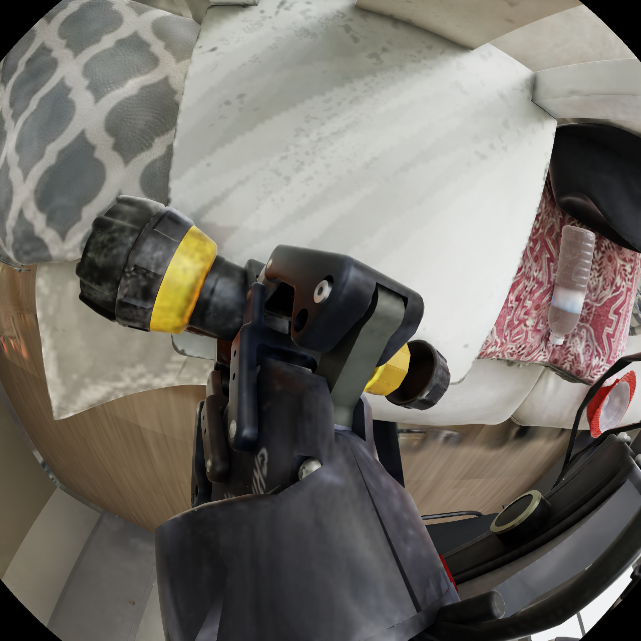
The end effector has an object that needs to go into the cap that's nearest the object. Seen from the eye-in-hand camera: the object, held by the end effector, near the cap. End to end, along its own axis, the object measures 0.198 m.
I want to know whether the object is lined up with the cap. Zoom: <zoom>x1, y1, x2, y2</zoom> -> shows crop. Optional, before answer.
<zoom>160, 180, 560, 580</zoom>
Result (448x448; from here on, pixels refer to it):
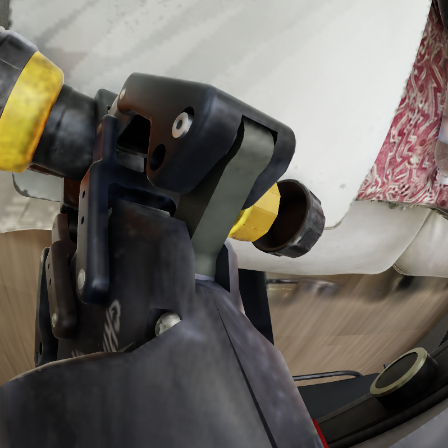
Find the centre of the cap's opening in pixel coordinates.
(276, 214)
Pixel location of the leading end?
(253, 207)
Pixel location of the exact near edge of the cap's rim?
(300, 227)
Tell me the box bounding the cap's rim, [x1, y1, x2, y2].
[250, 181, 306, 248]
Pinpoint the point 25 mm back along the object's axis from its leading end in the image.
(224, 196)
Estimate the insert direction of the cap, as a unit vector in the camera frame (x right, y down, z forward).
[0.79, 0.48, 0.40]
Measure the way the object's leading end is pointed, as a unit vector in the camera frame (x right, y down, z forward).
[0.84, 0.36, 0.41]
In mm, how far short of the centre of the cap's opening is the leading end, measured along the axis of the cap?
13.6 mm
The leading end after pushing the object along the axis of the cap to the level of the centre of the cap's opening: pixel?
(267, 215)
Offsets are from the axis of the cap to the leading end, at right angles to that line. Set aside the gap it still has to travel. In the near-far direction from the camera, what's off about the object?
It's too far from the camera.
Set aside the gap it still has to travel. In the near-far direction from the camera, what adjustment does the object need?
Move it nearer the camera.
